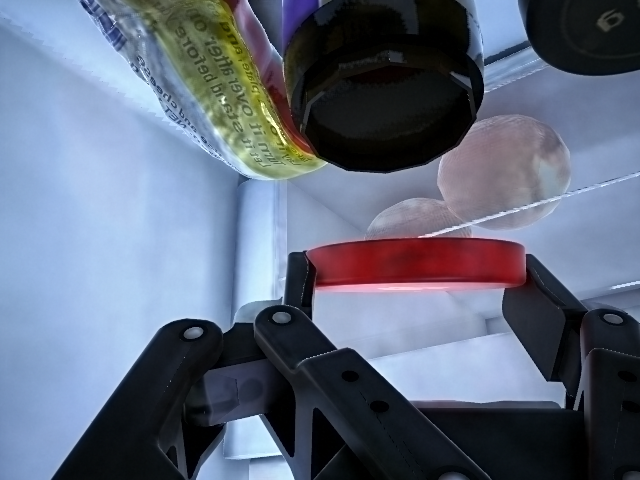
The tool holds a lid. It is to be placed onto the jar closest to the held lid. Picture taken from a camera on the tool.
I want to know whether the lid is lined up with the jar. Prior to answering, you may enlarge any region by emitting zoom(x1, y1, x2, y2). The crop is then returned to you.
zoom(220, 0, 580, 360)
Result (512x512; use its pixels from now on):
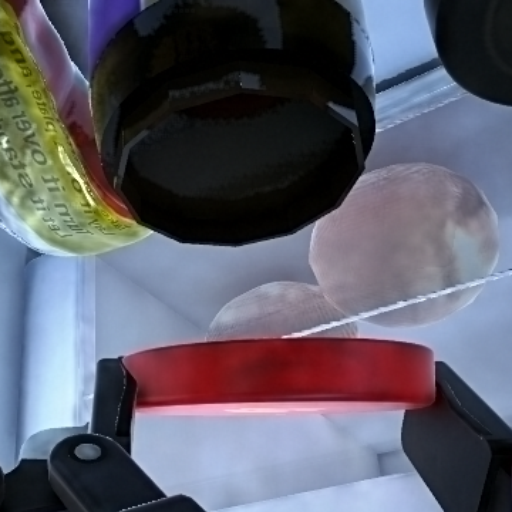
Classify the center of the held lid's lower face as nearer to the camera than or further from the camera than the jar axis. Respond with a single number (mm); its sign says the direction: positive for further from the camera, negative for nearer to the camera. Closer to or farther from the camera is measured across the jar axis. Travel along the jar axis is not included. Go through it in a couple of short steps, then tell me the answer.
Leading end at (272, 357), jar at (238, 179)
Gap along the axis ≈ 43.6 mm
Pushed straight on, it lands at (252, 190)
Its miss has a component of 13.3 px further from the camera
Scale that way ≈ 2.61 px/mm
Offset = 13.3 / 2.61 = 5.1 mm
Answer: 5.1
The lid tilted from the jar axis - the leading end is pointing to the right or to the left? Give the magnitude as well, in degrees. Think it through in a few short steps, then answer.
Leading end at (272, 357)
10 mm back along its center line: (273, 405)
If it were straight, that would be at (277, 402)
The difference has a component of 3.8 px to the left
At about 4.88 px/mm, that's 3.8 / 4.88 = 0.8 mm
Its tail end leans asin(0.8 / 10) = 5° that way, so its leading end points to the right
Answer: 5° right
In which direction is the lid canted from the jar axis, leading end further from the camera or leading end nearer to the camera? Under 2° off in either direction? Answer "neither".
nearer
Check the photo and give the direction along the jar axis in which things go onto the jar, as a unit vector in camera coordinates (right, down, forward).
[-0.03, -0.90, 0.44]
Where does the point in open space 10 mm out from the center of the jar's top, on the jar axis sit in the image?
(242, 214)
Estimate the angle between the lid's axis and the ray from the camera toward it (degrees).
84
